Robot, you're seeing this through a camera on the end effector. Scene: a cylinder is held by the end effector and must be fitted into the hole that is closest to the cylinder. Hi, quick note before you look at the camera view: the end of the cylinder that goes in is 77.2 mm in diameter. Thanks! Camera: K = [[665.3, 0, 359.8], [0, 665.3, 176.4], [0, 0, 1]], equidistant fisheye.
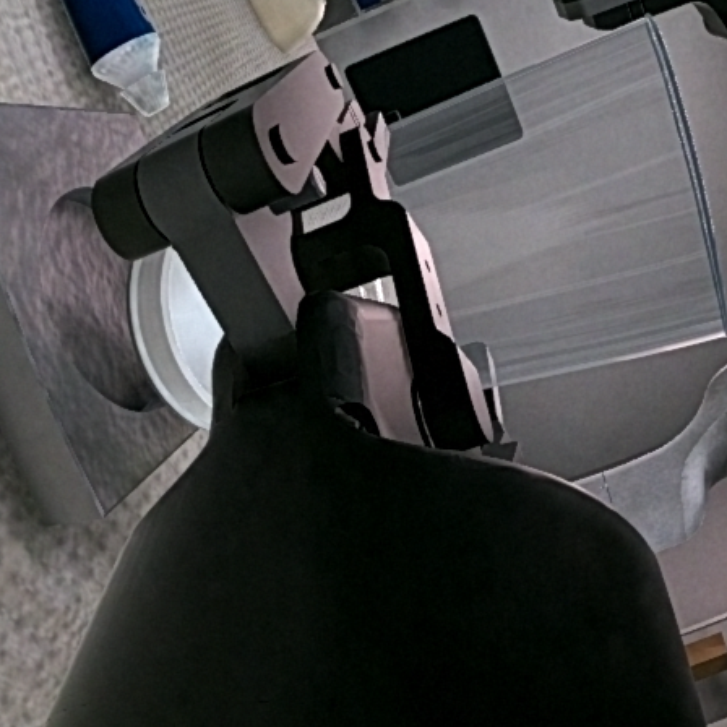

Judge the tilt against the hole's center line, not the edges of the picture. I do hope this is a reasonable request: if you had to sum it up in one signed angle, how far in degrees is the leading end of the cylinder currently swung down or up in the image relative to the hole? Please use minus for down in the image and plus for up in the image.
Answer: +4°
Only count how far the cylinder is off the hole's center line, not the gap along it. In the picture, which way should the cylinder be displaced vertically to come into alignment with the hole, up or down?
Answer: Up
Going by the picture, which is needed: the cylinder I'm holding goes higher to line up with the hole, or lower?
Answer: higher
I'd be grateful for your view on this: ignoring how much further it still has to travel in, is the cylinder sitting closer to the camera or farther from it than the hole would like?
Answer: farther
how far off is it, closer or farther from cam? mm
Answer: farther, 4 mm
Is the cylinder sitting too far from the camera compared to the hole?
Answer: Yes
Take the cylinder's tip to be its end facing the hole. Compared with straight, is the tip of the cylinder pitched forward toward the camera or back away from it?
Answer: The tip is pitched back away from the camera.
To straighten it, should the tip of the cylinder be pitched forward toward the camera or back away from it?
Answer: The tip should be pitched forward toward the camera.
